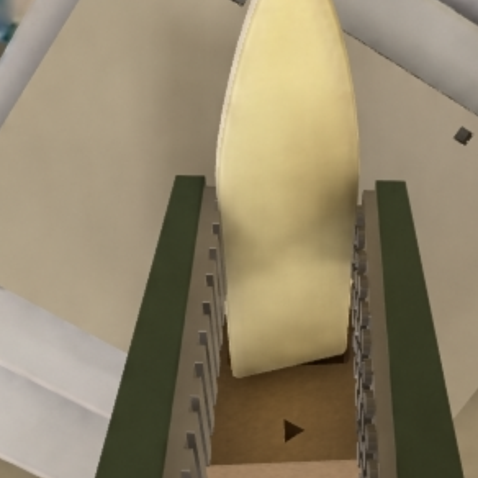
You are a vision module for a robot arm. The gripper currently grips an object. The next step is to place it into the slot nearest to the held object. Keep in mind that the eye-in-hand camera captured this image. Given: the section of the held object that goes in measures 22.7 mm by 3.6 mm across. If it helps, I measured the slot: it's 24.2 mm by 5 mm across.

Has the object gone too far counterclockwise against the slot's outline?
Yes
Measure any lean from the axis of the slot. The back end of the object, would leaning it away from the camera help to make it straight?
Yes
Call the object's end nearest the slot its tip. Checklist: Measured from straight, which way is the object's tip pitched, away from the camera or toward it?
The tip is pitched 4° away from the camera.
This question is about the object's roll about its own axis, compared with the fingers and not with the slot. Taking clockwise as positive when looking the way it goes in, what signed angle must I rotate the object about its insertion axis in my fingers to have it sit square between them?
15°
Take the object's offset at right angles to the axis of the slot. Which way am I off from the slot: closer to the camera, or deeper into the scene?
Closer to the camera.
